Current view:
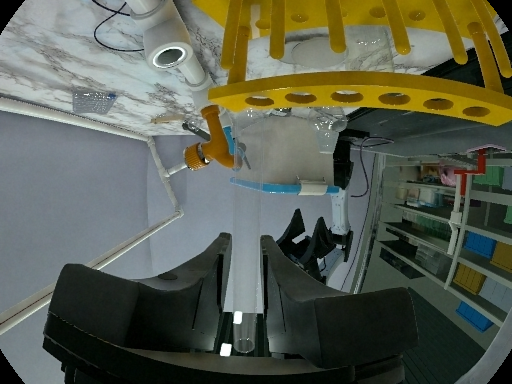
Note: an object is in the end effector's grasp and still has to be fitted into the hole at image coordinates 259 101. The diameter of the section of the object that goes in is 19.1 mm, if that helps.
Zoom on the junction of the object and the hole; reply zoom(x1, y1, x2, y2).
zoom(150, 60, 320, 230)
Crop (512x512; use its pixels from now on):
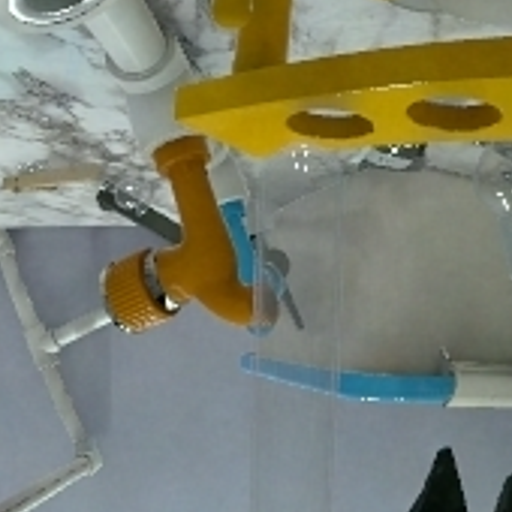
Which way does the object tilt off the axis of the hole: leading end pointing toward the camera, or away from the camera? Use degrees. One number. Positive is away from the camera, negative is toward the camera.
-1
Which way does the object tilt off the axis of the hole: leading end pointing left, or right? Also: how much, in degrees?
1° left
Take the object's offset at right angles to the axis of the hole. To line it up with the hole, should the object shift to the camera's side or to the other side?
the other side
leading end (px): [303, 144]
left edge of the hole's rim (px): [285, 123]
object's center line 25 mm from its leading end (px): [299, 251]
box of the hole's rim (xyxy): [285, 110, 373, 139]
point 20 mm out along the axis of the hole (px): [325, 201]
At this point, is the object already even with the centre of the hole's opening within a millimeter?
no
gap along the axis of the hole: 9.5 mm
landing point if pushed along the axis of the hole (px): [306, 105]
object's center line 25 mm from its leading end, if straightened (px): [297, 251]
